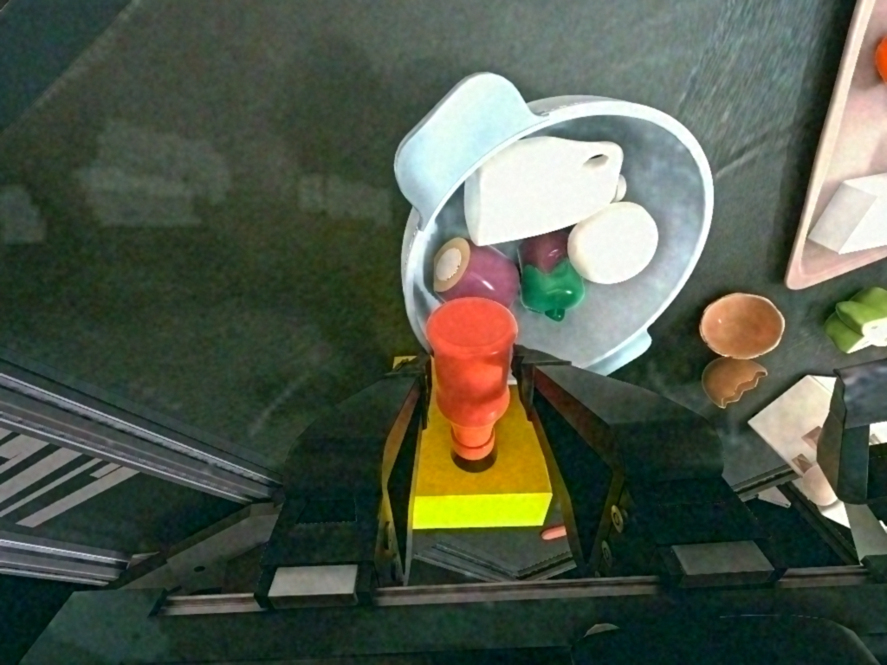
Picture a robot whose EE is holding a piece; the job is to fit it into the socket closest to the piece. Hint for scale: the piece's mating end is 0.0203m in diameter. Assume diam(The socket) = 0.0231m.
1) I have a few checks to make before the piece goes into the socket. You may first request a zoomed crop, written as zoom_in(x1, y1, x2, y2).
zoom_in(410, 310, 630, 530)
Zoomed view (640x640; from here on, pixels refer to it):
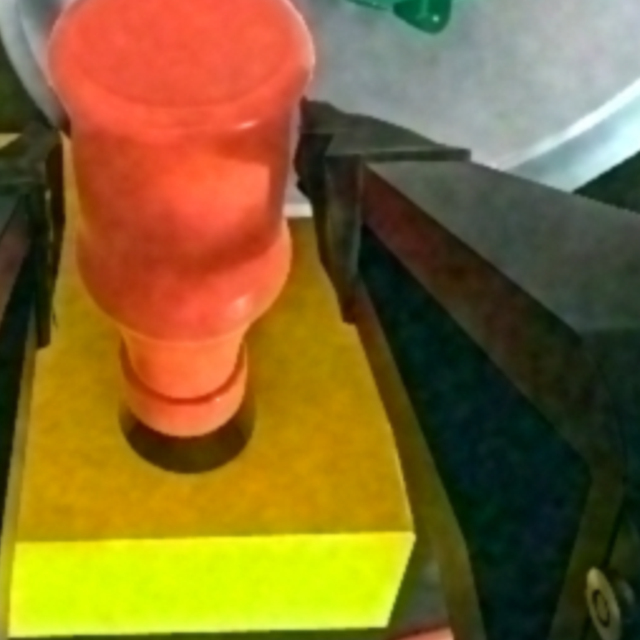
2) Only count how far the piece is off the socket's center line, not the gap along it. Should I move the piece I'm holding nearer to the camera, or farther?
I should move it nearer.
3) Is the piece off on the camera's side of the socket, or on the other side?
the other side
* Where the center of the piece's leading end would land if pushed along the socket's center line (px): (183, 397)
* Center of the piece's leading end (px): (183, 383)
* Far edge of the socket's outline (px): (186, 347)
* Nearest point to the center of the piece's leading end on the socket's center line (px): (186, 394)
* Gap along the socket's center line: 4 mm
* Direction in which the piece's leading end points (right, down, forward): [0.06, 0.75, 0.66]
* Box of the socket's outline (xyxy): [117, 347, 256, 473]
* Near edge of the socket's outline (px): (186, 474)
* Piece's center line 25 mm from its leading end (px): (181, 291)
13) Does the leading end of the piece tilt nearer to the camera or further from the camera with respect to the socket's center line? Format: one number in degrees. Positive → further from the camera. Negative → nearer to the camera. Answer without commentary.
-1
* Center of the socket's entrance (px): (186, 407)
